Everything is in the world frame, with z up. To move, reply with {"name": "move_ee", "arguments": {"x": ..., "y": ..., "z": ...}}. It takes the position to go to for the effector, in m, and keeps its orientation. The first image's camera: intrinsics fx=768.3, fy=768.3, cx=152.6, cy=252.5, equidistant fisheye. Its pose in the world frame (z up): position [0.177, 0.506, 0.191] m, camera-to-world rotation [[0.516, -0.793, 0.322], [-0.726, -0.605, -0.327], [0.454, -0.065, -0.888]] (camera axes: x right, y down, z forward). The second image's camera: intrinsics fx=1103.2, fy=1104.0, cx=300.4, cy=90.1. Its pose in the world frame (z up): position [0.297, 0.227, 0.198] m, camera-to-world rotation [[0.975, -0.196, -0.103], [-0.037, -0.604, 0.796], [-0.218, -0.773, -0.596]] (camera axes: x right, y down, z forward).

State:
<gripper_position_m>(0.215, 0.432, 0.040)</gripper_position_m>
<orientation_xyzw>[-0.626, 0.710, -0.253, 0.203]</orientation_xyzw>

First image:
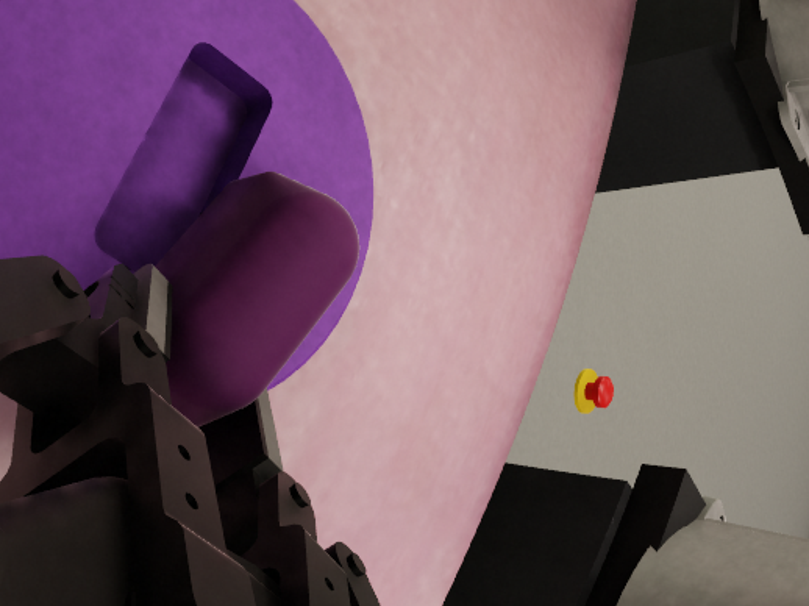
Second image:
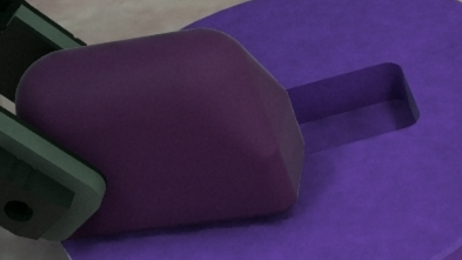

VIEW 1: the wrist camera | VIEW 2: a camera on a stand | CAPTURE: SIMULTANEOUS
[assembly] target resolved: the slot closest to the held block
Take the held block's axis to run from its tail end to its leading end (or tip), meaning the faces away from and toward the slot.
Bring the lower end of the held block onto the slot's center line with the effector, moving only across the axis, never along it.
{"name": "move_ee", "arguments": {"x": 0.243, "y": 0.452, "z": 0.040}}
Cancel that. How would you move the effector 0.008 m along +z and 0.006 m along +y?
{"name": "move_ee", "arguments": {"x": 0.215, "y": 0.438, "z": 0.048}}
